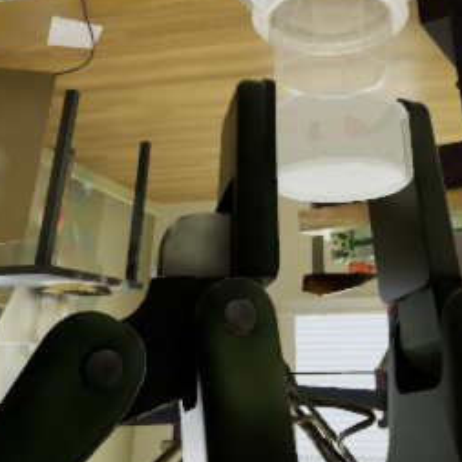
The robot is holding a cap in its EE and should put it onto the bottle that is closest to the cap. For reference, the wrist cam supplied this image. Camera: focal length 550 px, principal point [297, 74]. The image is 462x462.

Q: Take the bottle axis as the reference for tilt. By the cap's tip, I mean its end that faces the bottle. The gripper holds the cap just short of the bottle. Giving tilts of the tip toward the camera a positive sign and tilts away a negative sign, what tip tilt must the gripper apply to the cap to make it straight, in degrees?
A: +2°
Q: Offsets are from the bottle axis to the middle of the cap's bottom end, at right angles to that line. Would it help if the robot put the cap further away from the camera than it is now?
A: No
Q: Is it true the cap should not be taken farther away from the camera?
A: Yes
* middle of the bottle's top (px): [331, 76]
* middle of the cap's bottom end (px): [334, 119]
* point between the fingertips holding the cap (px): [323, 109]
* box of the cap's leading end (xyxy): [262, 88, 408, 144]
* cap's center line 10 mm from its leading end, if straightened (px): [336, 167]
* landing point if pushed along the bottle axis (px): [333, 89]
